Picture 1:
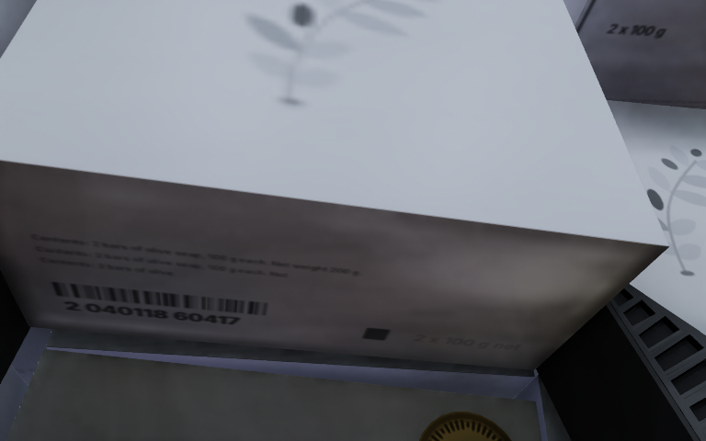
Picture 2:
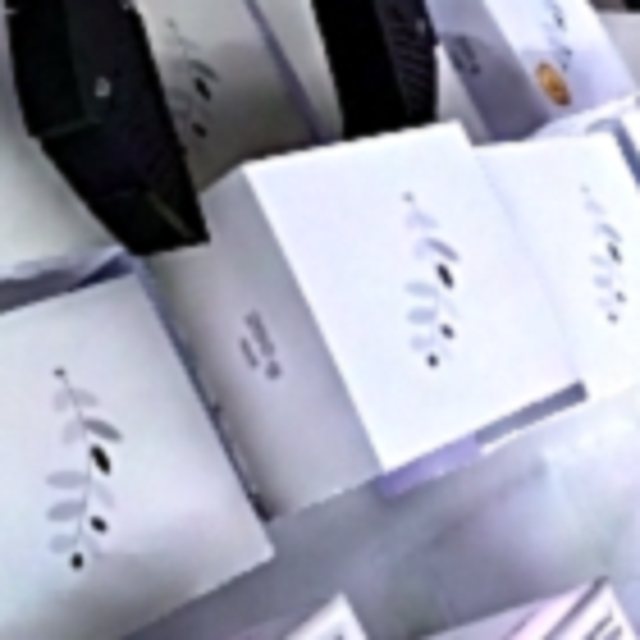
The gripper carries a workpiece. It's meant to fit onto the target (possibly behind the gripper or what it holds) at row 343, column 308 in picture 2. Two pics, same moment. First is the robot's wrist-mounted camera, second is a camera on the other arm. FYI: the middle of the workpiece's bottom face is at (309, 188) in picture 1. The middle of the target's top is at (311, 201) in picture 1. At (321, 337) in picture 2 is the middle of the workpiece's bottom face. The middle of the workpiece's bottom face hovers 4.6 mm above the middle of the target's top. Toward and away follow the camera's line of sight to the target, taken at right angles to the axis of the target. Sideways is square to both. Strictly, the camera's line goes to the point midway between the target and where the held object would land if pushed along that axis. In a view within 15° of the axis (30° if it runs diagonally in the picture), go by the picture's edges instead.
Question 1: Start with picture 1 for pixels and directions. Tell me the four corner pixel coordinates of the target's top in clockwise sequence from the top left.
(143, 69), (482, 108), (537, 378), (43, 348)

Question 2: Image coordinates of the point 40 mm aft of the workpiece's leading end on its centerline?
(338, 54)

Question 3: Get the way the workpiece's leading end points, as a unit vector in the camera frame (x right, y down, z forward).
[-0.20, 0.61, 0.77]

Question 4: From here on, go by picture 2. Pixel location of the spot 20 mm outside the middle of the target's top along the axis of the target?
(353, 317)

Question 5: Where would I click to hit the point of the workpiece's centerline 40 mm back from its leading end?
(412, 286)

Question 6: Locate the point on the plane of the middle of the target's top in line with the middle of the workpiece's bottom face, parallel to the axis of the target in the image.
(310, 343)

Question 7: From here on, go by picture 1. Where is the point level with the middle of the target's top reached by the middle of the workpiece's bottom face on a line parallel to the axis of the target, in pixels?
(307, 200)

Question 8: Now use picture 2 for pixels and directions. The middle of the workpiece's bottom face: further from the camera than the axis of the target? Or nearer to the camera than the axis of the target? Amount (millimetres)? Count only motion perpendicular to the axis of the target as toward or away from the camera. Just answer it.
Further, 1 mm

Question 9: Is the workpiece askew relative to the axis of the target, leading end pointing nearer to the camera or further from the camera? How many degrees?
Further, 4°

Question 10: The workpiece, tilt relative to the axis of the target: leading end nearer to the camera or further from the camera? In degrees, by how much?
Further, 4°

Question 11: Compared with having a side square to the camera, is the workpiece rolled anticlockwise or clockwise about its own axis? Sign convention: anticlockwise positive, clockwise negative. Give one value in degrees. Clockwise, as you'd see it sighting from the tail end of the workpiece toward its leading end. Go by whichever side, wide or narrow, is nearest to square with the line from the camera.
-6

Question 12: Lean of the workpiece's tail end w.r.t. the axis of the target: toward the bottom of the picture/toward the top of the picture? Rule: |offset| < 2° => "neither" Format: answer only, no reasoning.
neither
